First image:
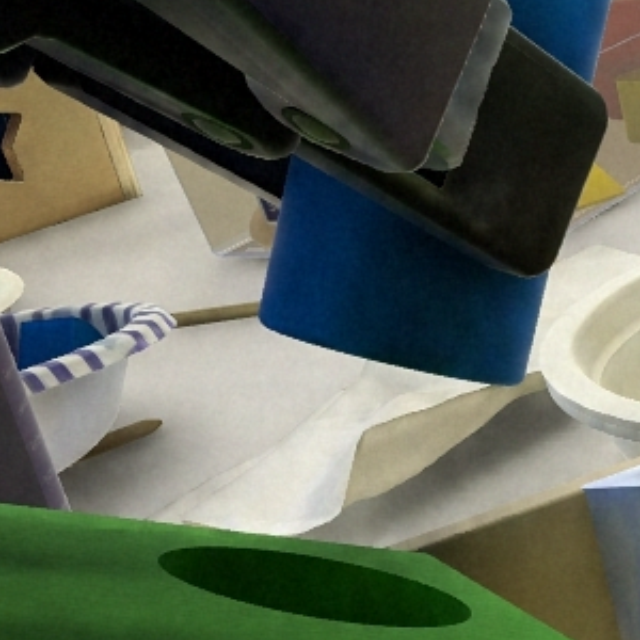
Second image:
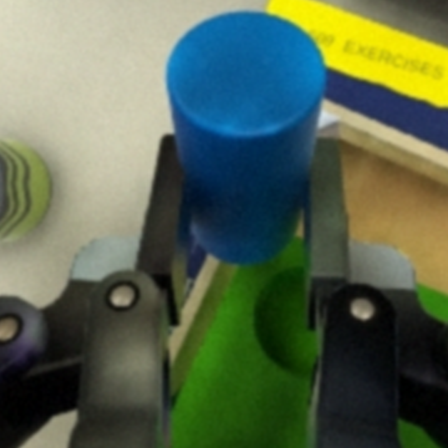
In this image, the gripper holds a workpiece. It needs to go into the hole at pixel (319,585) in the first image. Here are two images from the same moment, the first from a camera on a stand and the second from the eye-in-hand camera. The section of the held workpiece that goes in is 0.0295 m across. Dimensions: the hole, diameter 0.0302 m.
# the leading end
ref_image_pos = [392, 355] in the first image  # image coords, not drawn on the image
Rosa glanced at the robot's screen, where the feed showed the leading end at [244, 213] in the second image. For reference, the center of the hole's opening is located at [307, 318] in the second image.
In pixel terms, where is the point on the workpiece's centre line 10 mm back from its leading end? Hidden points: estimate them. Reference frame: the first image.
[411, 269]
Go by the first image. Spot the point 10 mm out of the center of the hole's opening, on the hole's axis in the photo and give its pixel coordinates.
[339, 489]
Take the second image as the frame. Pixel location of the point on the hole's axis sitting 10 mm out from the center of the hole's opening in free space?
[310, 307]
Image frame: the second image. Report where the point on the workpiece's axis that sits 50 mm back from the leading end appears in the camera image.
[245, 98]
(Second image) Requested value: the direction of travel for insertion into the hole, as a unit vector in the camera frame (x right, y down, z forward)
[0.00, 0.52, 0.85]
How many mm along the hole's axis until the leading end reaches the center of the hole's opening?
22 mm
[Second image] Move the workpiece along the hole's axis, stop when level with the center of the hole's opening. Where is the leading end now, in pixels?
[245, 246]
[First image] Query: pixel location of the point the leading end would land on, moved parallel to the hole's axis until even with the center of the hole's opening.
[353, 543]
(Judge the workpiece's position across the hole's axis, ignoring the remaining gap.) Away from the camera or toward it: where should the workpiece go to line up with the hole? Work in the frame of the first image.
Toward it
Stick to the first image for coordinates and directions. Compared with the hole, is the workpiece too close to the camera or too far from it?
Too far
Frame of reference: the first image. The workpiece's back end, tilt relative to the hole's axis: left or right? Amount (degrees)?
right, 1°
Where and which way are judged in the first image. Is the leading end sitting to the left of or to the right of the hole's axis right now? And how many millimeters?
right, 3 mm
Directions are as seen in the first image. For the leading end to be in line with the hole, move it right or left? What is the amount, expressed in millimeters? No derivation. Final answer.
left, 3 mm
